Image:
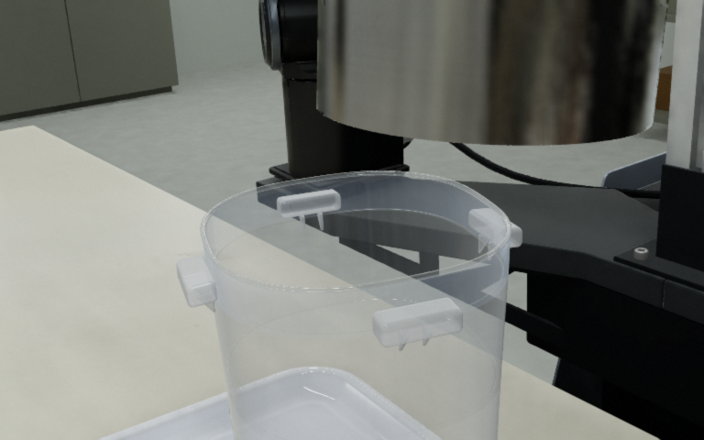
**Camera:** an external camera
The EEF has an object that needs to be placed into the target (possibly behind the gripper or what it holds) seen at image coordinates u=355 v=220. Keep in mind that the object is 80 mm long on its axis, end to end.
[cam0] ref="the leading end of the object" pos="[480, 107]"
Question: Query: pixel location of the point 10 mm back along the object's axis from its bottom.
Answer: [483, 60]

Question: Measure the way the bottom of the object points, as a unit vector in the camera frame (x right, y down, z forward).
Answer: [-0.02, 0.95, 0.31]

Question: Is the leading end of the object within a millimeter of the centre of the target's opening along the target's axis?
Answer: No

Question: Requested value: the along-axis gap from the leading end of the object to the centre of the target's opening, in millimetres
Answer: 33.7

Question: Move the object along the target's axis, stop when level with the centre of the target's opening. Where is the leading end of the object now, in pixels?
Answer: [477, 253]

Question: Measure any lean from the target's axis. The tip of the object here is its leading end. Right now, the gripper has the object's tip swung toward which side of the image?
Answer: Left

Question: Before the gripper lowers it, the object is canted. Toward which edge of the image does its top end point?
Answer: Right

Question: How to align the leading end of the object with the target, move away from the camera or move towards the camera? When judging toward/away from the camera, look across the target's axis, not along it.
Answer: Away

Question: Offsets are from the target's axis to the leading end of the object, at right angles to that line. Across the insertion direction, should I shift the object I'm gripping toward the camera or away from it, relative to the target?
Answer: I should shift it away from the camera.

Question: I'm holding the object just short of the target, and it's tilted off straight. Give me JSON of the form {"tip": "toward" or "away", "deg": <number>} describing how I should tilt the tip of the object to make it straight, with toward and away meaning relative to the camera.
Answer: {"tip": "away", "deg": 3}

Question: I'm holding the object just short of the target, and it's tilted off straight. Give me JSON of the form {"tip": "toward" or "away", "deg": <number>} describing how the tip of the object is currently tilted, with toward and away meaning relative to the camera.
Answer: {"tip": "toward", "deg": 3}
